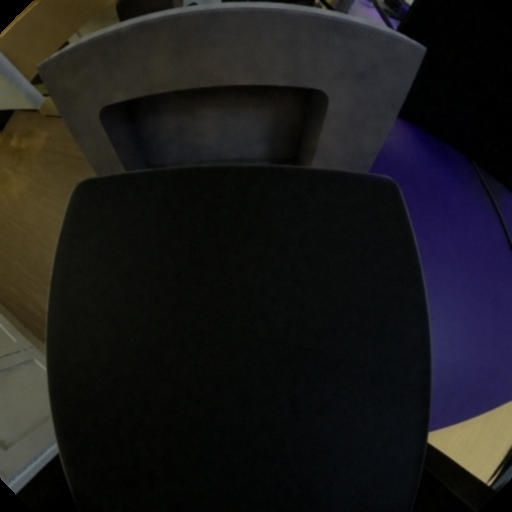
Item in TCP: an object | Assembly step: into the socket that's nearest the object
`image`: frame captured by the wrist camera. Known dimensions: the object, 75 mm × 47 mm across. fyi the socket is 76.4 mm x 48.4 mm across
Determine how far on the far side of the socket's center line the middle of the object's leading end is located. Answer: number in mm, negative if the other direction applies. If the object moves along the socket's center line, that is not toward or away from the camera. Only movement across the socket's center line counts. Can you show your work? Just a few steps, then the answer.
Leading end at (235, 212), socket at (212, 146)
Gap along the axis ≈ 31.1 mm
Pushed straight in, it lands at (236, 142)
Its miss has a component of 5.0 px closer to the camera
Scale that way ≈ 2.13 px/mm
Offset = 5.0 / 2.13 = 2.3 mm
Answer: -2.3
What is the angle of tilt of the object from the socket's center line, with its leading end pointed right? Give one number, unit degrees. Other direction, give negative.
-1
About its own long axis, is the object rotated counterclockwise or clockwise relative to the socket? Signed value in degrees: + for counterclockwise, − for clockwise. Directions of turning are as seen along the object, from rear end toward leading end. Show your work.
Across its leading end, its midline runs from (116, 217) to (356, 215)
Matched to the socket, that would run from (118, 219) to (357, 213)
So it's rolled about 2° clockwise
Answer: -2
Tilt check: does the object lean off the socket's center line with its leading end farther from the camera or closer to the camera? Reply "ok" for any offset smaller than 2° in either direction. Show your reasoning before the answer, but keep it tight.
Leading end at (235, 212)
50 mm back along its center line: (240, 405)
If it were straight, that would be at (240, 412)
The difference has a component of 5.6 px farther from the camera
At about 0.98 px/mm, that's 5.6 / 0.98 = 5.7 mm
Its rear end leans asin(5.7 / 50) = 7° that way, so its leading end points closer to the camera
Answer: Closer
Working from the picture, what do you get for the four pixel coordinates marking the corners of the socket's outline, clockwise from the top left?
(94, 109), (332, 90), (304, 188), (139, 195)
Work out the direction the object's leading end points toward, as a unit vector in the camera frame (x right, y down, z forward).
[-0.04, -0.95, 0.31]
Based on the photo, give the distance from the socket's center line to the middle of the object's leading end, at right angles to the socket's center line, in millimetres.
8.7 mm
